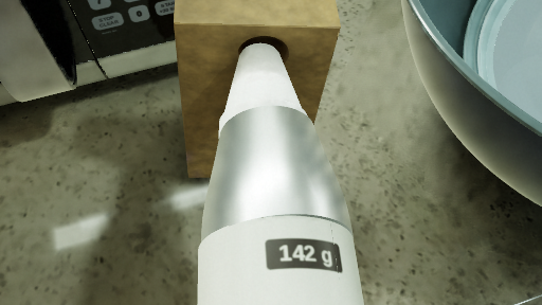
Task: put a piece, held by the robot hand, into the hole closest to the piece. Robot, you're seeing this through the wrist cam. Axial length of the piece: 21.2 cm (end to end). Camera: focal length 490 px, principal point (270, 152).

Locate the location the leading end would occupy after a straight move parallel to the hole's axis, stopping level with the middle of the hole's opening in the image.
(259, 50)
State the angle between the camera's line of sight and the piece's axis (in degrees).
46 degrees
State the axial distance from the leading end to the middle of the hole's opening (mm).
2.1 mm
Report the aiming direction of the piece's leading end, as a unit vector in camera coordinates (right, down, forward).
[-0.07, -0.84, 0.54]
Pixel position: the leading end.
(259, 54)
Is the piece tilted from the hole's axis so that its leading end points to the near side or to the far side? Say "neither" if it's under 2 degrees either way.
neither
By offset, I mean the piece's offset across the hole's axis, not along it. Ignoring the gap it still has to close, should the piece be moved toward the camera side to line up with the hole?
No
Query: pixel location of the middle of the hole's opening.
(263, 54)
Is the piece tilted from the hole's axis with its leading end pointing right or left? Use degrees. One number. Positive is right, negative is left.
0
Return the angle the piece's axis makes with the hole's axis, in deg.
0 degrees
